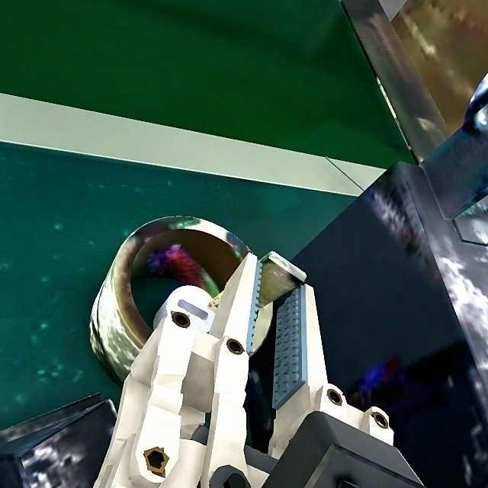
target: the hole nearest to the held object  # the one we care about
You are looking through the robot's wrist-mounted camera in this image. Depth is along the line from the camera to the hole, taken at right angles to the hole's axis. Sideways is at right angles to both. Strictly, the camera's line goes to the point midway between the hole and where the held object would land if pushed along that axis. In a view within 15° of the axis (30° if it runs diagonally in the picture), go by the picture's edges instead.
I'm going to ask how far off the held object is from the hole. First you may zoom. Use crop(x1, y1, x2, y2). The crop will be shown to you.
crop(100, 210, 270, 380)
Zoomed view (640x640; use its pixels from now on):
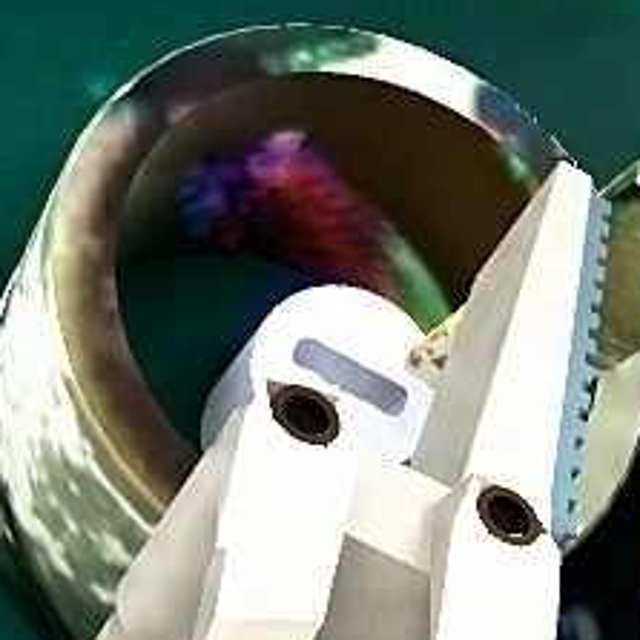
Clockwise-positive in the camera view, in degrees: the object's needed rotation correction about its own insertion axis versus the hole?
-5.0°
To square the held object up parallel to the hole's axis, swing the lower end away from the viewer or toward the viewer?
Toward
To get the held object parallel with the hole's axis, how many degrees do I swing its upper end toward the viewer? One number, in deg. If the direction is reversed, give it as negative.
-9.1
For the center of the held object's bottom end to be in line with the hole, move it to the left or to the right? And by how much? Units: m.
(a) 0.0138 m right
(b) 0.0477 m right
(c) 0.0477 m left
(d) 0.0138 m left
d
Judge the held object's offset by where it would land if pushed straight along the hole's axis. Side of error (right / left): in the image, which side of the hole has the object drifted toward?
Right
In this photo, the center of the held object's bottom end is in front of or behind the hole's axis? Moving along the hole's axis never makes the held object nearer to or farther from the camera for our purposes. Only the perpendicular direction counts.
In front
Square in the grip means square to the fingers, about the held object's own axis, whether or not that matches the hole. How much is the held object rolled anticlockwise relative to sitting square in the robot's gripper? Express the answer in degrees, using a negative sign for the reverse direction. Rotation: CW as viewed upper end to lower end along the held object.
-6.6
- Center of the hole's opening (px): x=350, y=376
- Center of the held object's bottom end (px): x=458, y=391
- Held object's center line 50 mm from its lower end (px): x=594, y=293
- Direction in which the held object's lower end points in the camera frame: [-0.39, 0.38, 0.84]
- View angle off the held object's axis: 25.0°
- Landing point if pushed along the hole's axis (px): x=408, y=440
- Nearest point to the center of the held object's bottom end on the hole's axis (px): x=396, y=323
